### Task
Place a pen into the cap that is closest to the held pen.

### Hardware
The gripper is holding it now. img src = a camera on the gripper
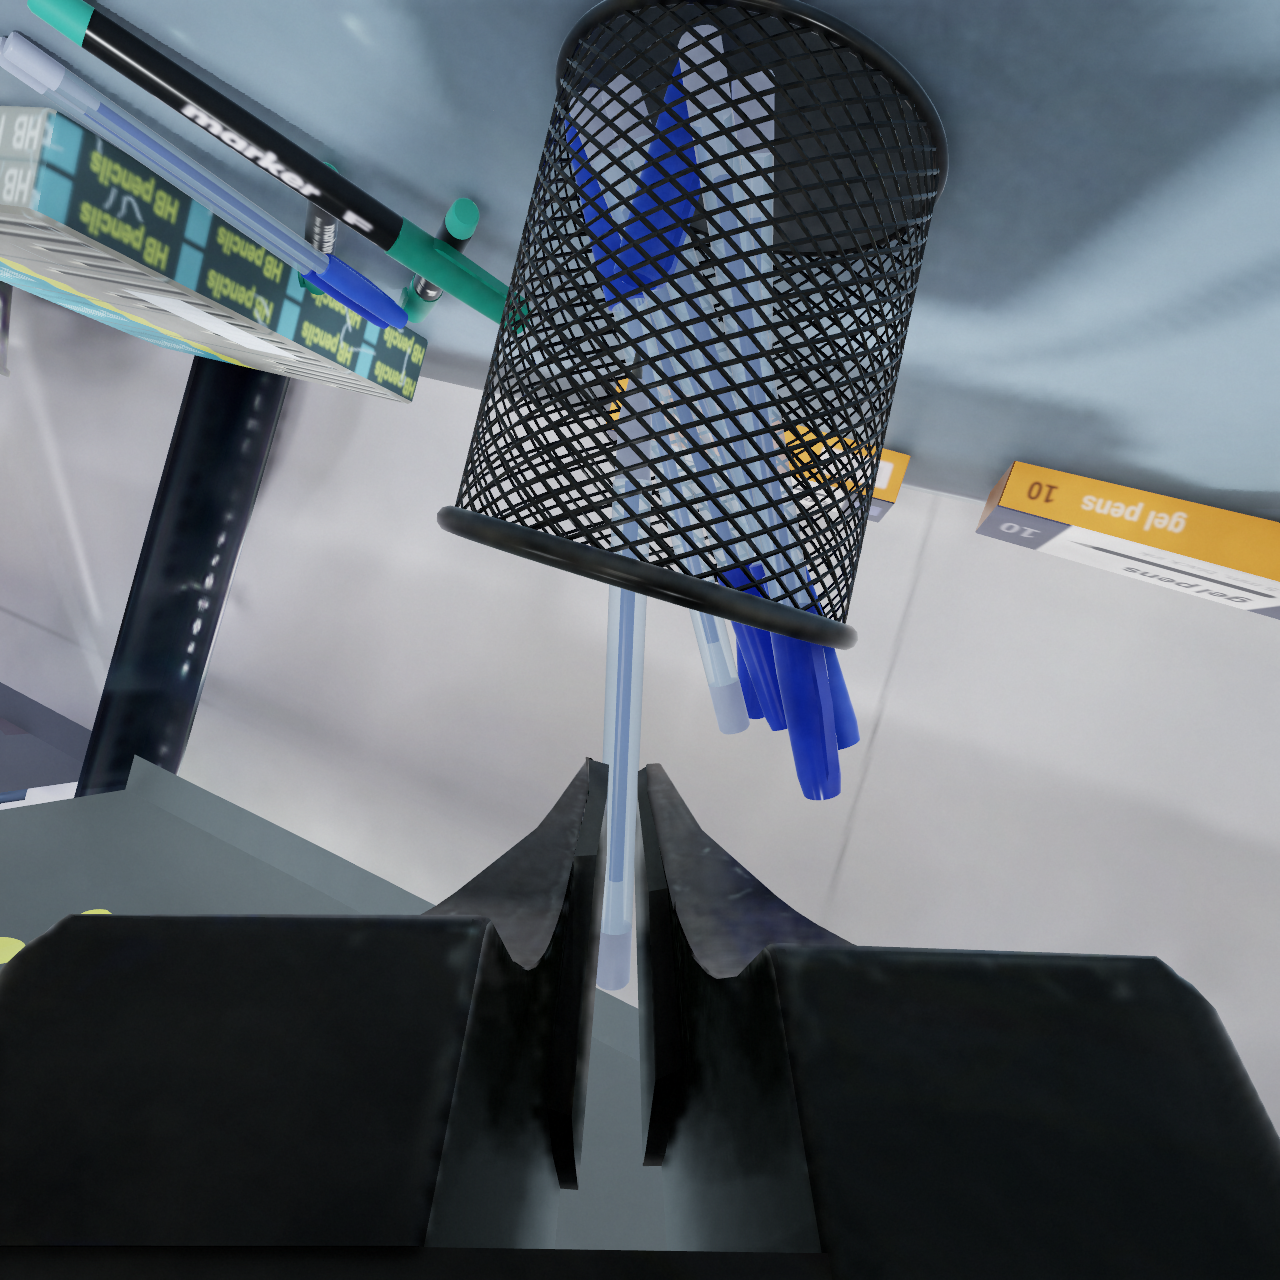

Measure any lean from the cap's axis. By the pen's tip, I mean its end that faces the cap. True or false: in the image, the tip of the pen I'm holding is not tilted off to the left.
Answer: False
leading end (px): x=638, y=348

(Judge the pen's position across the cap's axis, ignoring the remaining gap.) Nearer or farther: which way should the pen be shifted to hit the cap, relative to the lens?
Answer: Nearer
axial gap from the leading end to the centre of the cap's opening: 10.8 mm
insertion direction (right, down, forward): [0.29, -0.95, -0.09]
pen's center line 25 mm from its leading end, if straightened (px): x=601, y=476
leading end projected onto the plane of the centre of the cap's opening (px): x=654, y=291
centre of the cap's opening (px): x=637, y=280

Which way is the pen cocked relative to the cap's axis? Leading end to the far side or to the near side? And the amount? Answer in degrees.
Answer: 2 degrees to the far side

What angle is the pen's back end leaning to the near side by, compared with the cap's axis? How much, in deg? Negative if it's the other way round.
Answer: 2
